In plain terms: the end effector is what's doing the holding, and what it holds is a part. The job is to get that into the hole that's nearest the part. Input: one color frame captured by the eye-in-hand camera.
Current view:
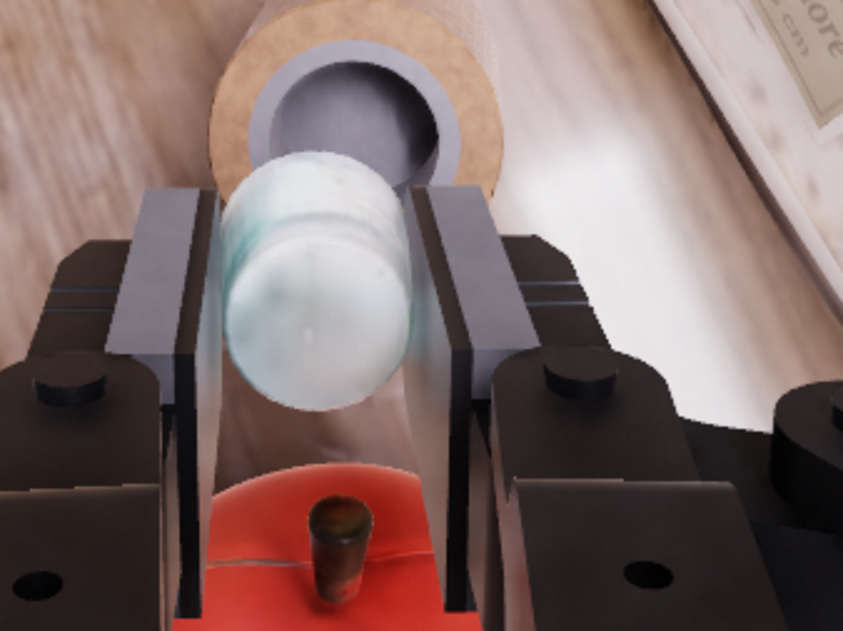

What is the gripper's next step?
Tilt the part's rear end 7° left, pivoting on its leading end. Move the part 1.4 mm right and 0.6 mm towards the camera. Then slide it straight in.
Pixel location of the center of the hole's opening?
(353, 143)
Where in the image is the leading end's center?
(313, 243)
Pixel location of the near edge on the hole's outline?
(375, 63)
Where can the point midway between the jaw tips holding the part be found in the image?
(314, 314)
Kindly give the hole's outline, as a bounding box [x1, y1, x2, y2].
[269, 60, 439, 224]
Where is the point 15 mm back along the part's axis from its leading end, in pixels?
(317, 303)
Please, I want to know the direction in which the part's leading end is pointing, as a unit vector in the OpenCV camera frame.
[-0.03, -0.24, 0.97]
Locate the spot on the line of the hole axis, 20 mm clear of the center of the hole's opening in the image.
(340, 198)
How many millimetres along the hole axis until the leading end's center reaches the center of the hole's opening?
32.9 mm
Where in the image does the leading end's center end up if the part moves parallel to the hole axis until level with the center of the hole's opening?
(340, 145)
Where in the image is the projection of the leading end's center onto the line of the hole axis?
(329, 240)
